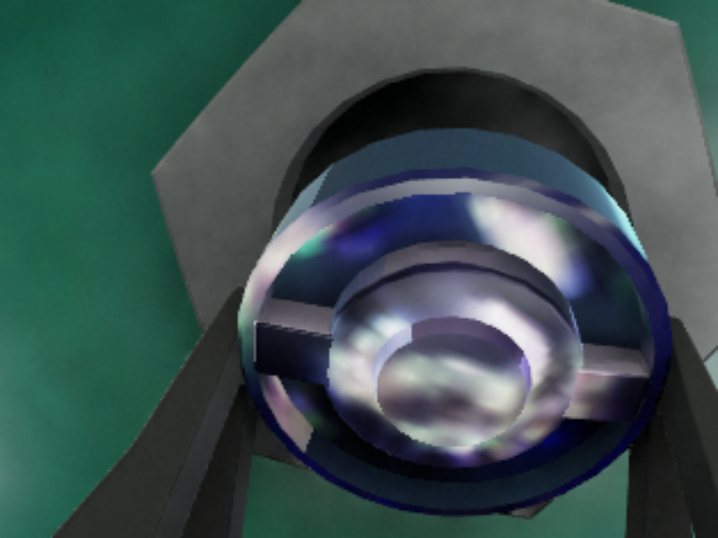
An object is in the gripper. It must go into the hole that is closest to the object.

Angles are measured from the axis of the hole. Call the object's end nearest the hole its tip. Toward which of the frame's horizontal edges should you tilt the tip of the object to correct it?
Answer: Toward the bottom edge

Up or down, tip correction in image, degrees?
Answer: Down 16.0°

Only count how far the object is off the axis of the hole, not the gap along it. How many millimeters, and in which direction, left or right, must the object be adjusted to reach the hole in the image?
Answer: 0.8 mm, left

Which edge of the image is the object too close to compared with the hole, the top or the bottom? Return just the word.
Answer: bottom
